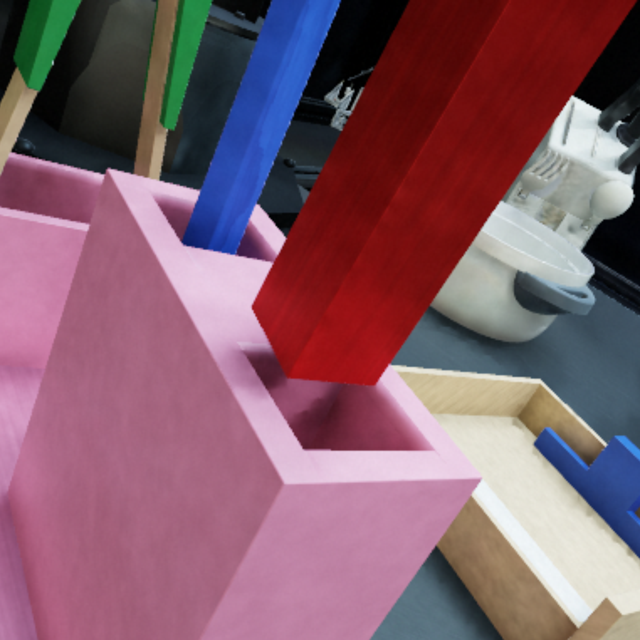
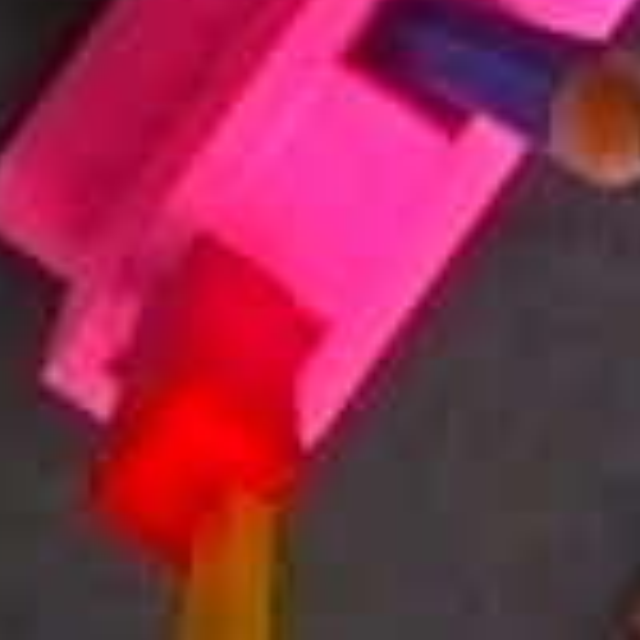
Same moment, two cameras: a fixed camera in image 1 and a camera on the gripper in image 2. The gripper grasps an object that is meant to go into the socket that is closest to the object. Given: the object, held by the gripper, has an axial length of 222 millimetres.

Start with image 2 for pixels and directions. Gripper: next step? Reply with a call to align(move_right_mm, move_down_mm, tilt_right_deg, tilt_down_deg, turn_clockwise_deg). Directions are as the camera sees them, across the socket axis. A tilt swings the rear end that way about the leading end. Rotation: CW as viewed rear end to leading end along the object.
align(0.0, 6.3, 3, -4, -1)
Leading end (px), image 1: (312, 347)
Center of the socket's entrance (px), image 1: (335, 395)
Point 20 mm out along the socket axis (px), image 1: (400, 277)
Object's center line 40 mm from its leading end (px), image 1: (467, 86)
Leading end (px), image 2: (217, 305)
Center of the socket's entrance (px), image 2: (217, 345)
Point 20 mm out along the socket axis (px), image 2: (220, 384)
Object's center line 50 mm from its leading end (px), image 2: (197, 448)
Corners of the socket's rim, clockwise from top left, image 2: (198, 232), (331, 324), (236, 457), (102, 366)
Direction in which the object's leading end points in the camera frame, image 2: [-0.03, -0.15, 0.99]
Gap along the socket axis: 4.5 mm
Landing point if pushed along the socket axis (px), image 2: (217, 298)
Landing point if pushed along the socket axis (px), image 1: (299, 372)
